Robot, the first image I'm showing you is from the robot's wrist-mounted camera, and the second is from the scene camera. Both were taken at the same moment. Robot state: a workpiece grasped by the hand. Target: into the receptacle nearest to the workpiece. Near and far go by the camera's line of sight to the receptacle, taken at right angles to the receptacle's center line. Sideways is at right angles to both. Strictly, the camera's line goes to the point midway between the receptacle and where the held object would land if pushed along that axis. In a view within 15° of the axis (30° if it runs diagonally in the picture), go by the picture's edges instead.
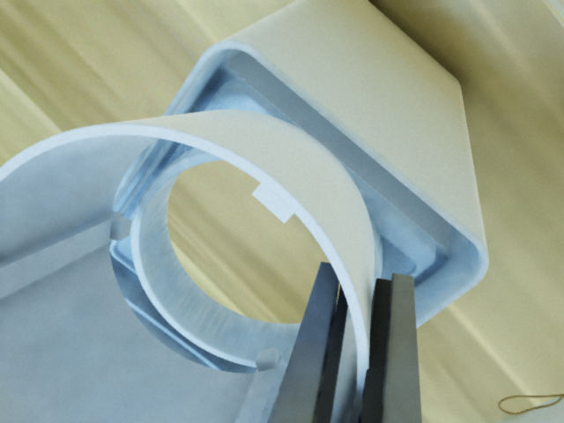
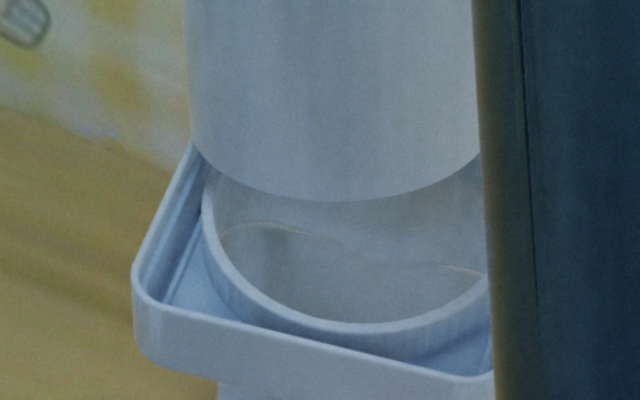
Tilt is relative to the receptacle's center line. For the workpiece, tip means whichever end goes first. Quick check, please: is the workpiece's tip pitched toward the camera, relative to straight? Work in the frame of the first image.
No
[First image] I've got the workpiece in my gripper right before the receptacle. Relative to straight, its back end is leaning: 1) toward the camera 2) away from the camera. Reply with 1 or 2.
1
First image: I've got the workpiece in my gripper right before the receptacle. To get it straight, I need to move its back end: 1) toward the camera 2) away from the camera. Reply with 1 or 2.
2
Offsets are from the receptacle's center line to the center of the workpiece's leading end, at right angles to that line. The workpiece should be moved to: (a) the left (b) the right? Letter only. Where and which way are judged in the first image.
b
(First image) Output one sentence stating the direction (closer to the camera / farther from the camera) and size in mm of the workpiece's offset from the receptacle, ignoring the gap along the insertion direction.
The workpiece is 12.0 mm closer to the camera.
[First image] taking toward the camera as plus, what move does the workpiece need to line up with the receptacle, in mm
-12.0 mm
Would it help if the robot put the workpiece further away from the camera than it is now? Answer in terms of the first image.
Yes
